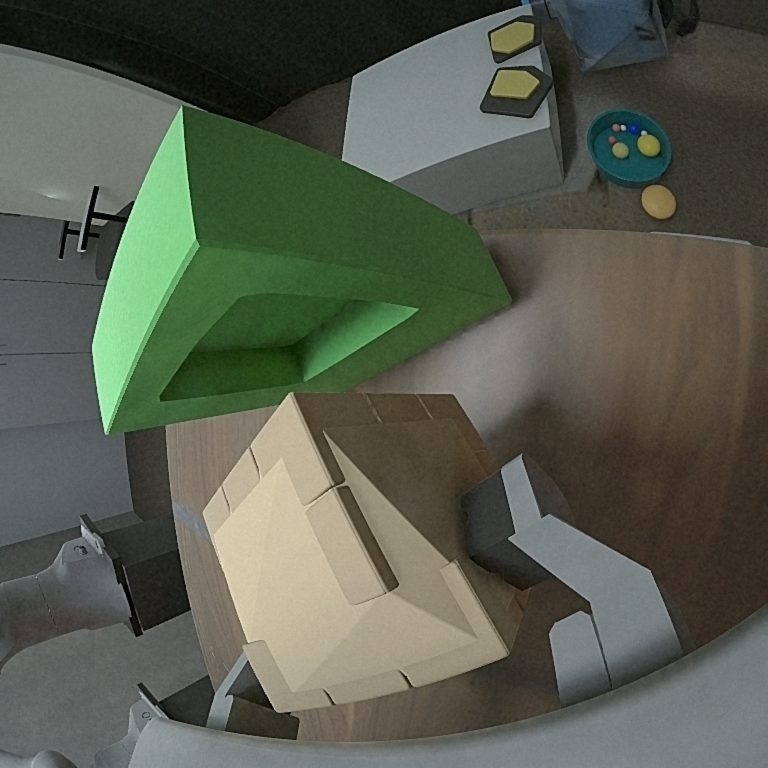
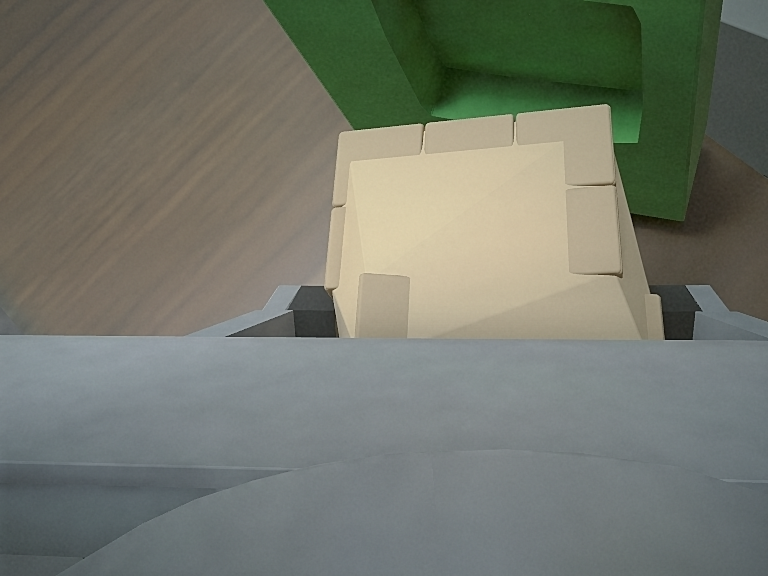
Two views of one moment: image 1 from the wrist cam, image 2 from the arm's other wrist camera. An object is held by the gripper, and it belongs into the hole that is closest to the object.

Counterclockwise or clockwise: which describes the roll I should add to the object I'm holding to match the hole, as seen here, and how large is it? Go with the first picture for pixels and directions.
Counterclockwise, 2°.

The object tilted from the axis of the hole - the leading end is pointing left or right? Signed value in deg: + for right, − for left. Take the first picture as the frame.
-5

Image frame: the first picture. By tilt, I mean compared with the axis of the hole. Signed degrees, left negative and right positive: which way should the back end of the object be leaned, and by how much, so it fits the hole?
-5°

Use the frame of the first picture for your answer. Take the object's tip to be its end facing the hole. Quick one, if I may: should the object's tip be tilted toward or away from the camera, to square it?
Toward

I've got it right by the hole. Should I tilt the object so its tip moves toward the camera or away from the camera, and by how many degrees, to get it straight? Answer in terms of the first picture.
Tip toward the camera, 18°

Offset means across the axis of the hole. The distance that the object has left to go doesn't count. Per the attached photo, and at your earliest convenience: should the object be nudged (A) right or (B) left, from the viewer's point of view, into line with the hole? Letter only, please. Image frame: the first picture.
B

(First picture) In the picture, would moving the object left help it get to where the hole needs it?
Yes

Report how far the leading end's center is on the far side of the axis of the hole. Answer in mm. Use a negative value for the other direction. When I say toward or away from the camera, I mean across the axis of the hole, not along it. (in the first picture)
0.1
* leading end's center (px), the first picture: [326, 454]
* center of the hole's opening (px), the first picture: [284, 354]
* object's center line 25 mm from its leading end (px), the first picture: [368, 540]
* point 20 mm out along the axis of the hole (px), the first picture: [306, 423]
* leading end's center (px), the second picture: [486, 189]
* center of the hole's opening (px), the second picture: [512, 71]
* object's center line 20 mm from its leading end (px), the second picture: [486, 267]
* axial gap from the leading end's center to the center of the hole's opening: 29.5 mm
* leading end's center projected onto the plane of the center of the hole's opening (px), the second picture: [519, 76]
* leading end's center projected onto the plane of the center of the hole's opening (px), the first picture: [292, 351]
